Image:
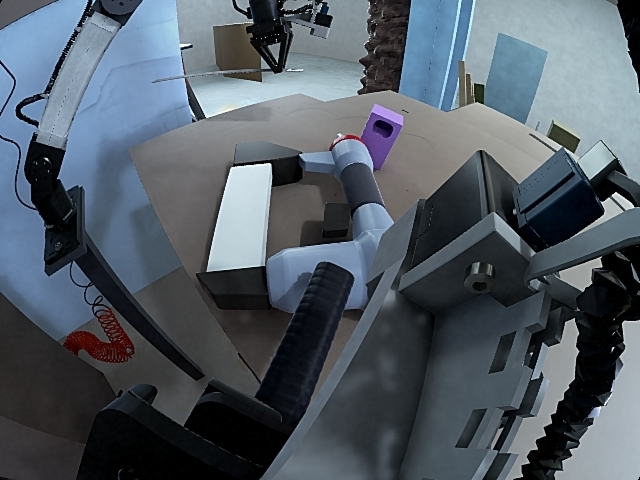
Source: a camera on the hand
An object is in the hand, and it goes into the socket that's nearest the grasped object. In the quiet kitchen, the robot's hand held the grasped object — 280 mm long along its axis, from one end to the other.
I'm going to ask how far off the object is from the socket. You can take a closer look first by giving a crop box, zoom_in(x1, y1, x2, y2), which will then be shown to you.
zoom_in(190, 60, 550, 420)
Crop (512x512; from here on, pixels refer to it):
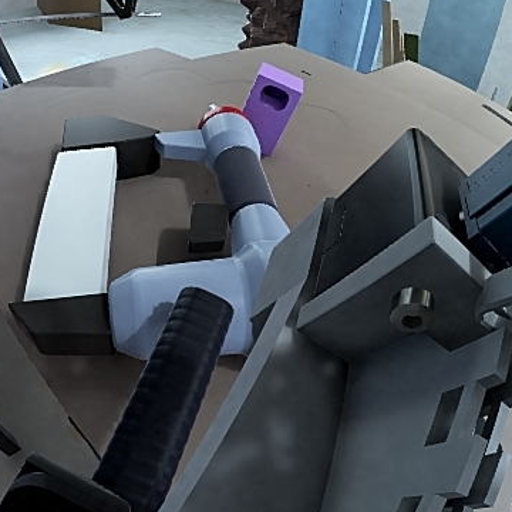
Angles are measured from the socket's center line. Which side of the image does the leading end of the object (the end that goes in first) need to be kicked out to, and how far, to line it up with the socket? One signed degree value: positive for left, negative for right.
3°
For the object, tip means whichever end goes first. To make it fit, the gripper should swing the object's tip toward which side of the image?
Left
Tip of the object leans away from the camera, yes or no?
Yes
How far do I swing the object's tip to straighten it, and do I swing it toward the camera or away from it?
4°, toward the camera
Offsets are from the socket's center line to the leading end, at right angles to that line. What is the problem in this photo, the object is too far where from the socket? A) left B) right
A
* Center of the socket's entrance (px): (274, 98)
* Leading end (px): (206, 304)
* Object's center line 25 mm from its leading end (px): (190, 342)
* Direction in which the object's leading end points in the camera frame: [0.32, -0.63, 0.71]
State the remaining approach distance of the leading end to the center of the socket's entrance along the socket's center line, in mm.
Hard to tell from this far: probably 273 to 317 mm. A closer look would help.
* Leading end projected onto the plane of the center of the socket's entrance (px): (266, 95)
